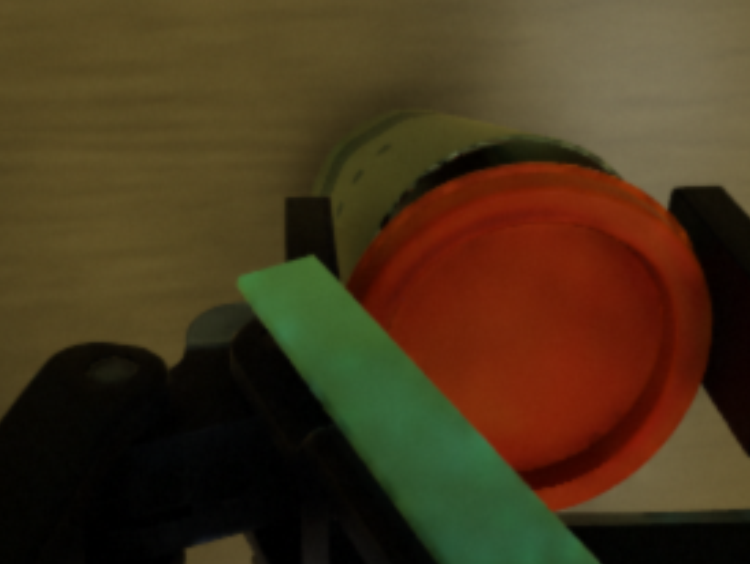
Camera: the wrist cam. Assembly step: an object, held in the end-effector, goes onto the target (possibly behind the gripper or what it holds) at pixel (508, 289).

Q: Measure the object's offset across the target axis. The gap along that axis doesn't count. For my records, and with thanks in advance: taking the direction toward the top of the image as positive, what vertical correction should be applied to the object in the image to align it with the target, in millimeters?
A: +4 mm
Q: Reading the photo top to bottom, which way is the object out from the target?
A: Toward the bottom
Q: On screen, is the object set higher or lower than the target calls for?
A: lower
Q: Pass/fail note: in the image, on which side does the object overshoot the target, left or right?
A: Left
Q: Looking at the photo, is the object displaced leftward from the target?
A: Yes
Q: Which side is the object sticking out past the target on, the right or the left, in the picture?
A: left
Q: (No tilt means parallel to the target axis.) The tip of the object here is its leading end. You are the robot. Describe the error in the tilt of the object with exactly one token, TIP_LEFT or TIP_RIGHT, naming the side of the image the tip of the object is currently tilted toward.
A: TIP_RIGHT
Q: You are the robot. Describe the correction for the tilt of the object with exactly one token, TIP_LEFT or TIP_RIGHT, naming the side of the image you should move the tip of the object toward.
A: TIP_LEFT
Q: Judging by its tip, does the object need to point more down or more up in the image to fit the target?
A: down
